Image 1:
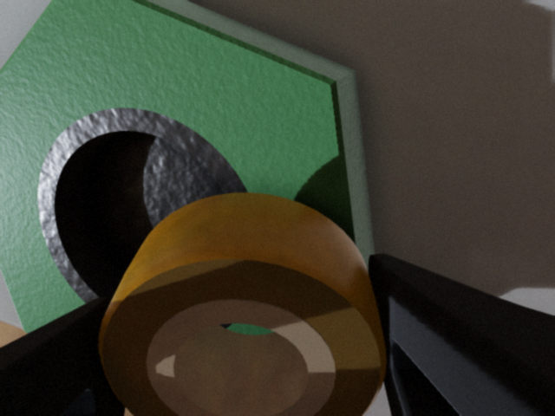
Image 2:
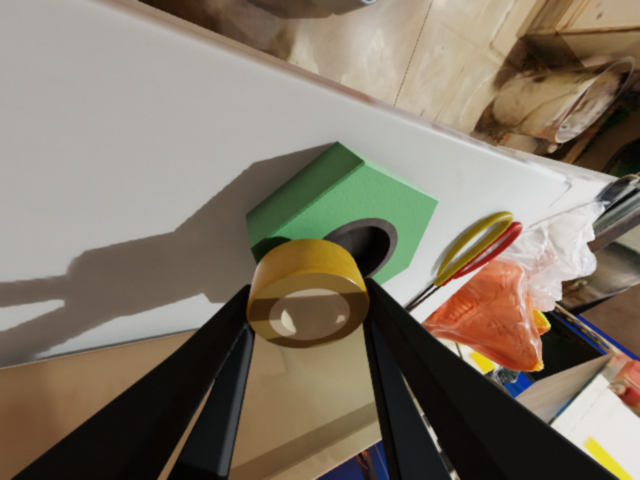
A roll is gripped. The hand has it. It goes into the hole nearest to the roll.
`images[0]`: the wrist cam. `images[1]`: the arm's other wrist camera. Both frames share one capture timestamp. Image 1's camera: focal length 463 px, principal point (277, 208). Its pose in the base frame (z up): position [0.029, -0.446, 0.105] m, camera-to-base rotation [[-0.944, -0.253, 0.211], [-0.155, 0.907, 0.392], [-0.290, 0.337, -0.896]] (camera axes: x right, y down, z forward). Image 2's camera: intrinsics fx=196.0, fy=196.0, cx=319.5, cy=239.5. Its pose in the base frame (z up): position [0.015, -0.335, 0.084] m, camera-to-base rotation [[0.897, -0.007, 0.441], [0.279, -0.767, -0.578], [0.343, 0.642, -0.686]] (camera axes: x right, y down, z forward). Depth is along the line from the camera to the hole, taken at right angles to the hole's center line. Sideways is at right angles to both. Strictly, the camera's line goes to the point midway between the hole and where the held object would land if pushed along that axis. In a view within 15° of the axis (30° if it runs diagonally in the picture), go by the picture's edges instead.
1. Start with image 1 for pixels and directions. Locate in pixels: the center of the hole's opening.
(143, 235)
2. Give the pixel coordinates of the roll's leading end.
(251, 294)
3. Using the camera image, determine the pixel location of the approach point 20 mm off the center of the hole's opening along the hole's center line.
(80, 280)
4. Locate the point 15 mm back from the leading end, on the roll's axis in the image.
(243, 356)
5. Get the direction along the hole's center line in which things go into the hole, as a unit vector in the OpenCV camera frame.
[0.29, -0.34, 0.90]
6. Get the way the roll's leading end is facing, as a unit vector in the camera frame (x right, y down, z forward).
[0.04, -0.48, 0.88]
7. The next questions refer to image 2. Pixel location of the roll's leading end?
(307, 279)
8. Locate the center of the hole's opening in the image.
(352, 260)
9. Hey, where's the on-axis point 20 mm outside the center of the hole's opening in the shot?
(372, 292)
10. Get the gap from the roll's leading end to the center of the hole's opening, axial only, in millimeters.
8.7 mm
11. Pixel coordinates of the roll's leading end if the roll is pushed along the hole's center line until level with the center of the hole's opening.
(301, 264)
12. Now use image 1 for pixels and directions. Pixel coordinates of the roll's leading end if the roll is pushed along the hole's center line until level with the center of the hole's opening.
(266, 272)
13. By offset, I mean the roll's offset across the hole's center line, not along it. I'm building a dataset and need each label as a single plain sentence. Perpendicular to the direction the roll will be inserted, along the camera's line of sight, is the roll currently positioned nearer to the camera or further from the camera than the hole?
It is positioned nearer to the camera.
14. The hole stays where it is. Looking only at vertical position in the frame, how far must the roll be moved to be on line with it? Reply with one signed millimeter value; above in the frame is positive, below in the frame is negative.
+23.2 mm
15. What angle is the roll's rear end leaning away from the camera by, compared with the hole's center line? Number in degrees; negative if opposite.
-4
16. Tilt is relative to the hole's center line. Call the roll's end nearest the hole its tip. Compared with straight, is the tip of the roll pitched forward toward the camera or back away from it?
The tip is pitched back away from the camera.
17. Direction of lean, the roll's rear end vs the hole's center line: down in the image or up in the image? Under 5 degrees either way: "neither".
Down
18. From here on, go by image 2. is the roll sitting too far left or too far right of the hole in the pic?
too far left
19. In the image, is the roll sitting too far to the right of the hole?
No
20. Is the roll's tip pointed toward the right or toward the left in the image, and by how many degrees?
Toward the right, 9°
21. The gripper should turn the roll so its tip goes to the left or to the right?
So the tip goes to the left.
